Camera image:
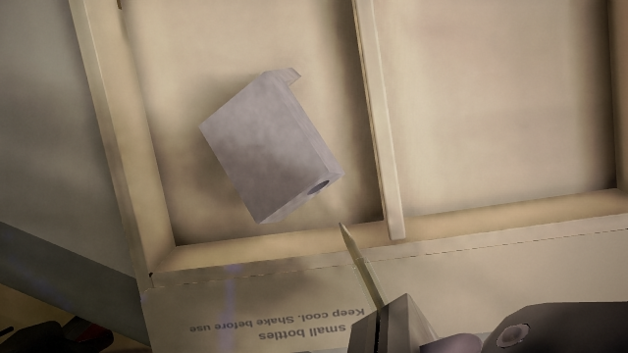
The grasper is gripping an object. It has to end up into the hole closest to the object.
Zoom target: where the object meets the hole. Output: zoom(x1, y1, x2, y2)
zoom(220, 130, 420, 330)
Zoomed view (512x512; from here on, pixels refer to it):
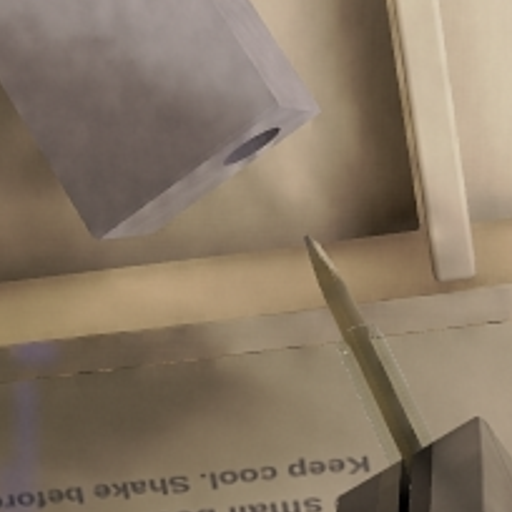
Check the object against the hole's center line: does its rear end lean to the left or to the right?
Left
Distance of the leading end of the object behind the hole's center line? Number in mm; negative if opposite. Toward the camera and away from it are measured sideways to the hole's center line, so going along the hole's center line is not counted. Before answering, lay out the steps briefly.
Leading end at (311, 240), hole at (251, 146)
Gap along the axis ≈ 12.0 mm
Pushed straight in, it lands at (251, 146)
Its miss has a component of 0.0 px away from the viewer
Scale that way ≈ 1.89 px/mm
Offset = 0.0 / 1.89 = 0.0 mm
Answer: 0.0
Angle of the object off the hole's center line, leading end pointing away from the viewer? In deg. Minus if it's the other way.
27
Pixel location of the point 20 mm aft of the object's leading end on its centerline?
(384, 394)
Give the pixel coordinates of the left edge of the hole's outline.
(223, 164)
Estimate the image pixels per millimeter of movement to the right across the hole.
9.2
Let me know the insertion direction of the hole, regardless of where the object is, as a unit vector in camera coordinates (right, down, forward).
[-0.52, -0.82, 0.23]
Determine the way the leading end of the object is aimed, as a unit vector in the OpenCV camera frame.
[-0.33, -0.70, 0.64]
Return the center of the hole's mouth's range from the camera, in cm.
15.4 cm
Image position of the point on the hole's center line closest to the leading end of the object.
(311, 239)
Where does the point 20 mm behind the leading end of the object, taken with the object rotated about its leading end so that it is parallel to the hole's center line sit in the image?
(415, 402)
